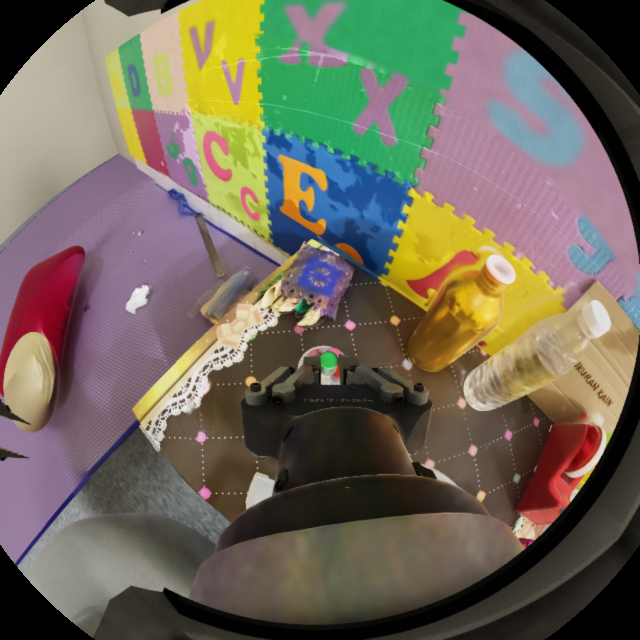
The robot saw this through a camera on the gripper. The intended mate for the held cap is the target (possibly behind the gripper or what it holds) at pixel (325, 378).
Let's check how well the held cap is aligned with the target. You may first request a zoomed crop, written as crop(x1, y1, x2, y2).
crop(280, 310, 380, 410)
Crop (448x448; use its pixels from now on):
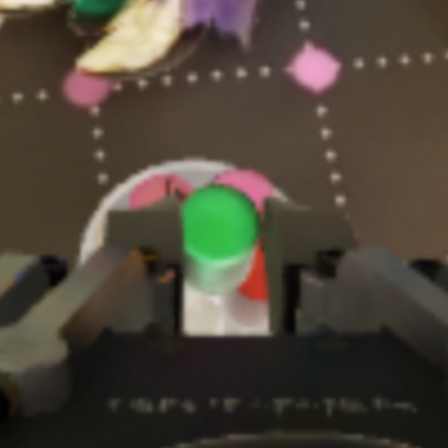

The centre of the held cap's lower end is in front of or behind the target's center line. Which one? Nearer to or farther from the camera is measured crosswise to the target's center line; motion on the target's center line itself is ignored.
behind

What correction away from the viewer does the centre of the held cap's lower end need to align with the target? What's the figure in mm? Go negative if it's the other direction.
-2

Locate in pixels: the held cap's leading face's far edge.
[221, 220]

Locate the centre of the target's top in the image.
[201, 308]

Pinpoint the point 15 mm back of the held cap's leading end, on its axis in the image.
[216, 235]

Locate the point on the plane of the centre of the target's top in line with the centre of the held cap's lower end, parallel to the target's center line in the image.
[203, 301]

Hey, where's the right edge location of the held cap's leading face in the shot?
[252, 265]

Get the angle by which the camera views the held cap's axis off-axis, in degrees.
16

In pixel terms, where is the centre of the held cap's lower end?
[213, 256]

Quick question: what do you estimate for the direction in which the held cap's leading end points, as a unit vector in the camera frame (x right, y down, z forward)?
[-0.02, 0.44, 0.90]

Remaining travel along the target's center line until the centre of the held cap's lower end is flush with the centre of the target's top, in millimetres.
Unclear from this far: about 14 to 42 mm. A closer look would settle it.

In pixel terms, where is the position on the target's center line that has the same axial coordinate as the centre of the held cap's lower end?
[211, 265]
